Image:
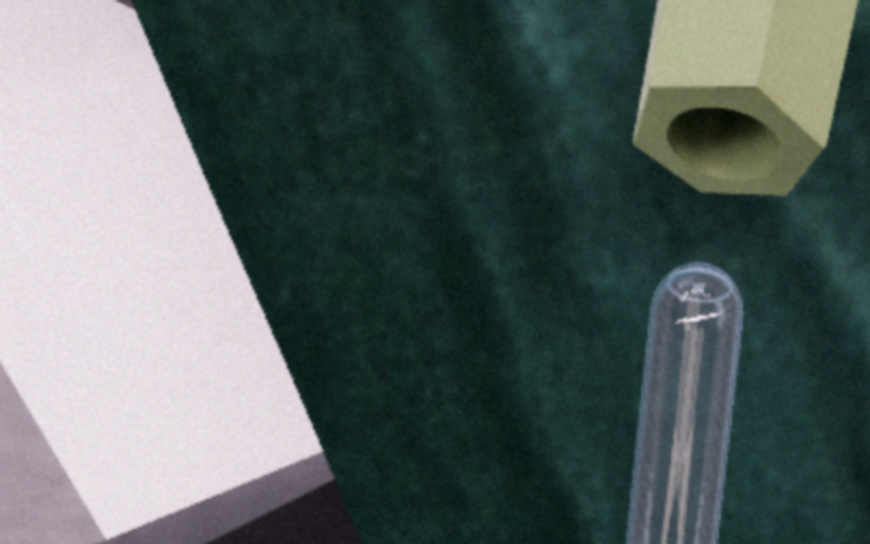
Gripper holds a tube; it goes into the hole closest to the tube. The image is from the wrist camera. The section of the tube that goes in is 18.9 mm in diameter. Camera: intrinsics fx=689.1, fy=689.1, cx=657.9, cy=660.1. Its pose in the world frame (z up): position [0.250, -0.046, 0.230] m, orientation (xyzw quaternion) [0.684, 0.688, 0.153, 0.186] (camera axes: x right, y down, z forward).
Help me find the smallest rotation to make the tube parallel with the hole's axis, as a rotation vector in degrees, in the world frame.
[3, 5, -5]
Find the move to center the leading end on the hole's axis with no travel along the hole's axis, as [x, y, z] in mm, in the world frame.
[-0.6, 0.0, 1.6]
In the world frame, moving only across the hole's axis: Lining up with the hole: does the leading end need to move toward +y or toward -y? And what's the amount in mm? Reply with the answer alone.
0.0 mm
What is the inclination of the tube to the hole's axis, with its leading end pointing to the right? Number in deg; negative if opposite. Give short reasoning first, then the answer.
Leading end at (701,268)
30 mm back along its center line: (685,418)
If it were straight, that would be at (671,419)
The difference has a component of 12.8 px to the right
At about 4.82 px/mm, that's 12.8 / 4.82 = 2.7 mm
Its tail end leans asin(2.7 / 30) = 5° that way, so its leading end points to the left
=> -5
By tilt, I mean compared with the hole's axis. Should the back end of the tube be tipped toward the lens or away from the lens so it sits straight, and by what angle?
Away from the lens, 6°
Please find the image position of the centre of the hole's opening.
(724,146)
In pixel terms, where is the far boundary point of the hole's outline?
(718,177)
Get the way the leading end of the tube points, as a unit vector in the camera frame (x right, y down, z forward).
[0.11, -0.99, -0.06]
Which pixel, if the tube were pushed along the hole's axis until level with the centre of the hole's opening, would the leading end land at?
(724,151)
